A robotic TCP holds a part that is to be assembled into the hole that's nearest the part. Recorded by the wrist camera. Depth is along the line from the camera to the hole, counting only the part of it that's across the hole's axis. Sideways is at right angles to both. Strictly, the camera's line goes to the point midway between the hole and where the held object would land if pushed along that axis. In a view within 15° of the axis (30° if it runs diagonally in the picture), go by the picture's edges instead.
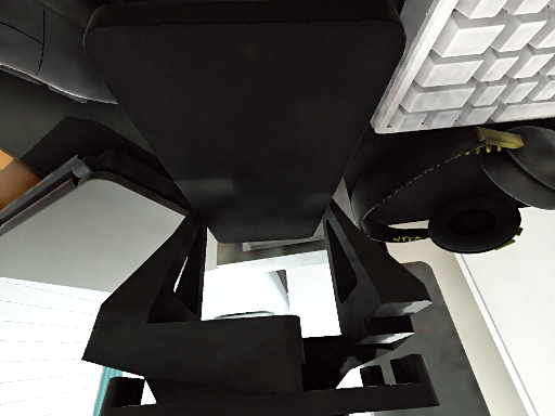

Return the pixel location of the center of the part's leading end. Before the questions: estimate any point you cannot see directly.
[265, 236]
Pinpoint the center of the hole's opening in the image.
[289, 236]
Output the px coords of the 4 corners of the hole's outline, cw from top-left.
[242, 235], [336, 220], [339, 236], [242, 251]
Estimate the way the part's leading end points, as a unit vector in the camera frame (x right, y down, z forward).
[-0.02, 0.41, 0.91]
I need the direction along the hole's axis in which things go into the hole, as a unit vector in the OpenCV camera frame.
[0.19, 0.48, 0.86]
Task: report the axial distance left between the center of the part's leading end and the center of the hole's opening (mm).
8 mm
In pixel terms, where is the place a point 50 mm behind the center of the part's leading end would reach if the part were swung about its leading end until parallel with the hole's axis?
[247, 206]
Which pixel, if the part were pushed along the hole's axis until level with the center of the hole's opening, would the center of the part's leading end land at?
[268, 239]
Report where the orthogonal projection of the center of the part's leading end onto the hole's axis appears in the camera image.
[287, 232]
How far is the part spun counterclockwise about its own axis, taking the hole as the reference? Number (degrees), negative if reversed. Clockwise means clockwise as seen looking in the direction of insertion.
-1
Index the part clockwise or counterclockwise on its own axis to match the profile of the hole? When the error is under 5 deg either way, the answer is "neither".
neither
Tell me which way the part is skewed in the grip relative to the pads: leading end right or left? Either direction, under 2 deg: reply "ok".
ok
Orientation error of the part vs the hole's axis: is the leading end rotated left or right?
left
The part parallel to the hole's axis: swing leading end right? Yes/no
yes
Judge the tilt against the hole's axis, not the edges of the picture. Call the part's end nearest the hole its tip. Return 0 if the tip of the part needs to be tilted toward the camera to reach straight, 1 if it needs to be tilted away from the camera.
0
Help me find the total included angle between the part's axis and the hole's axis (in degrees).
13 deg
